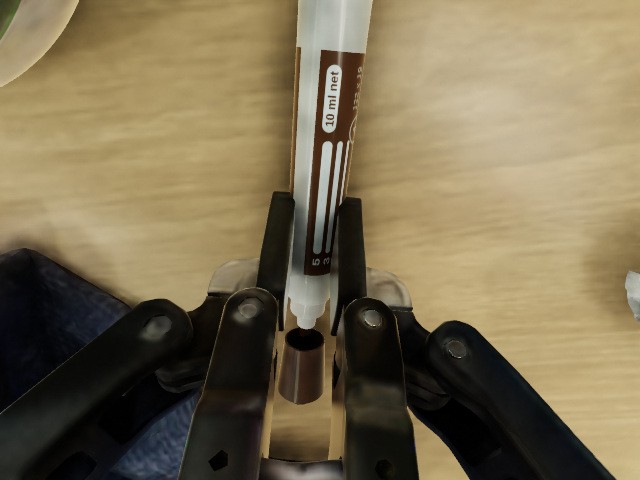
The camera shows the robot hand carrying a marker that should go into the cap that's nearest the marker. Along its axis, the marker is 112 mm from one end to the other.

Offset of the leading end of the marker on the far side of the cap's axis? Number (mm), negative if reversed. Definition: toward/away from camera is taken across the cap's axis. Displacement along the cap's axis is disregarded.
-0.4
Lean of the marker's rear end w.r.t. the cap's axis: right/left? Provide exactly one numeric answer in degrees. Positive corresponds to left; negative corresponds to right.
0
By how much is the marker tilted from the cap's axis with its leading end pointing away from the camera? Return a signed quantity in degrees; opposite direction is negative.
6
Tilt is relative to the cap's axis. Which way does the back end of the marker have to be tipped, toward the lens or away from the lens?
Away from the lens
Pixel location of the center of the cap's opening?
(304, 338)
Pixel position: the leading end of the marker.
(305, 336)
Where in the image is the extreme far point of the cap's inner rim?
(305, 327)
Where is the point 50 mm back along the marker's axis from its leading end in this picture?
(316, 215)
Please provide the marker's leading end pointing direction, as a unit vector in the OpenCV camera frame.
[-0.09, 0.88, 0.46]
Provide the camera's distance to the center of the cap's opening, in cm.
14.9 cm
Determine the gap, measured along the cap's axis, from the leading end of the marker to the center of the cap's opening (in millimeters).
1.4 mm
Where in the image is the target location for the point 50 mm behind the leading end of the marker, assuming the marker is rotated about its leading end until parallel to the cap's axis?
(316, 210)
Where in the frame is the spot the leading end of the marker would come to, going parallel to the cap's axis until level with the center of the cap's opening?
(305, 339)
